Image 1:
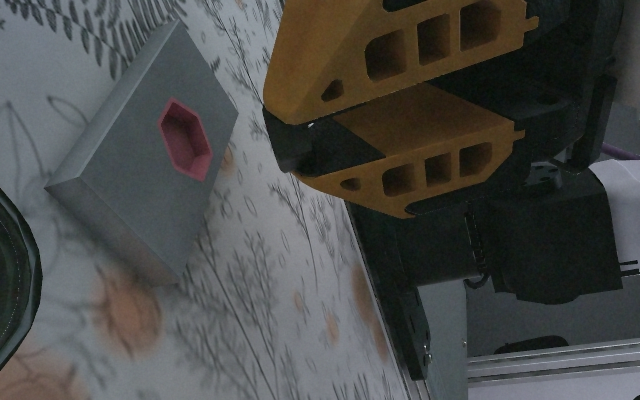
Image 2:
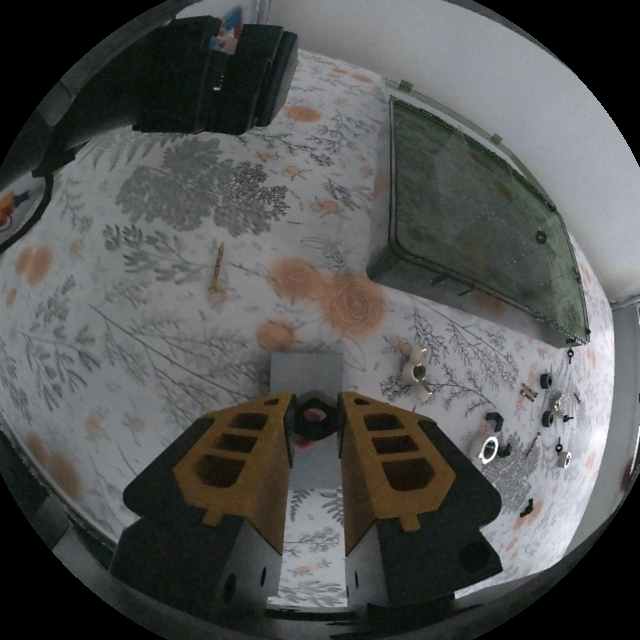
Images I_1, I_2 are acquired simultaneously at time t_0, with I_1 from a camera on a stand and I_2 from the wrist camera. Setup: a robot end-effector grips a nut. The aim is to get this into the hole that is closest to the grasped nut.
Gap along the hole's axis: 33.4 mm
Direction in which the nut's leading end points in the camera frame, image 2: [0.01, -0.08, 1.00]
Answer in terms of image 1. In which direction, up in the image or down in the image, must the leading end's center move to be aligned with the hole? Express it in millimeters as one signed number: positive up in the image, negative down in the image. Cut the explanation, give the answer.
7.2
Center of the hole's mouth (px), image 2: x=302, y=428
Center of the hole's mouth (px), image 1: x=187, y=140
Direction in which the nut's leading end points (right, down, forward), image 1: [-0.96, 0.28, -0.02]
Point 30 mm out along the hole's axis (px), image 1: x=270, y=113
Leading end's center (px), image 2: x=315, y=409
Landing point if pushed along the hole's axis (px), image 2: x=303, y=401
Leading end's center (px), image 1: x=271, y=139
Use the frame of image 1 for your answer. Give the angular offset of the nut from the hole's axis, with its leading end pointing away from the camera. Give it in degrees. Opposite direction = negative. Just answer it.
-21
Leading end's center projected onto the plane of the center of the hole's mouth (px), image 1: x=171, y=170
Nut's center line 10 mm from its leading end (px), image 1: x=306, y=129
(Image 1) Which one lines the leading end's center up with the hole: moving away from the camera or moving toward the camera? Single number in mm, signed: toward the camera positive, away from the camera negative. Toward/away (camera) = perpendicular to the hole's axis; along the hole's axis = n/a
-13.6
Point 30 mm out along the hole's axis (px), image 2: x=311, y=442
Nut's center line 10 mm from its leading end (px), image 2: x=314, y=420
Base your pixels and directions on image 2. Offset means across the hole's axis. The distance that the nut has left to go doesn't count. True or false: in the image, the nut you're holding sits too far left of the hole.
False
